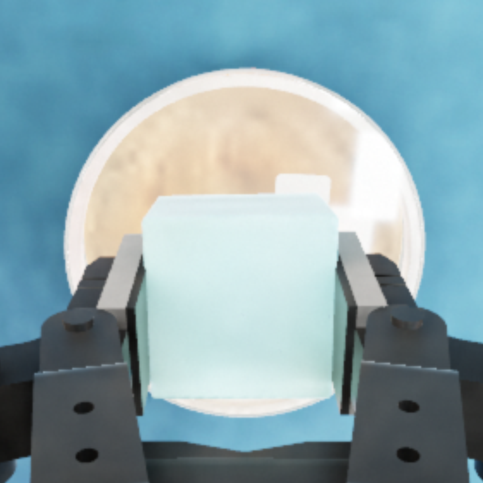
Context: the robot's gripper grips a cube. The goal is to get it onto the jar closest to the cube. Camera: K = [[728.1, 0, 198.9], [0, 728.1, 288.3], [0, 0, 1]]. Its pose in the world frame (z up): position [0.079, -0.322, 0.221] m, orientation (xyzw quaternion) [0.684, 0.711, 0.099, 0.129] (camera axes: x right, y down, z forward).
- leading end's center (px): (239, 272)
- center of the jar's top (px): (242, 258)
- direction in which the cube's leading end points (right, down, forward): [0.04, -0.26, 0.97]
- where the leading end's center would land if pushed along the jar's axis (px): (238, 258)
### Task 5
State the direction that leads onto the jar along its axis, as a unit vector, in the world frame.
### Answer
[0.00, 0.00, -1.00]
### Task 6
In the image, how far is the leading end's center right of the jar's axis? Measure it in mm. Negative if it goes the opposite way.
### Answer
-0.9
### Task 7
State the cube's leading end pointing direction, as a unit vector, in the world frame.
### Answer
[0.06, 0.00, -1.00]
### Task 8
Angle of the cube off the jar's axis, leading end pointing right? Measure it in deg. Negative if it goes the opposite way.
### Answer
0
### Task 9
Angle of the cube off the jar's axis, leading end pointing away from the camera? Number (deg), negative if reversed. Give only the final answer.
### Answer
4
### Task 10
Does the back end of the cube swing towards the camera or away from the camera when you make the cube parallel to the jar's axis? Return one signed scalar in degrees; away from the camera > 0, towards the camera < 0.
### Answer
4
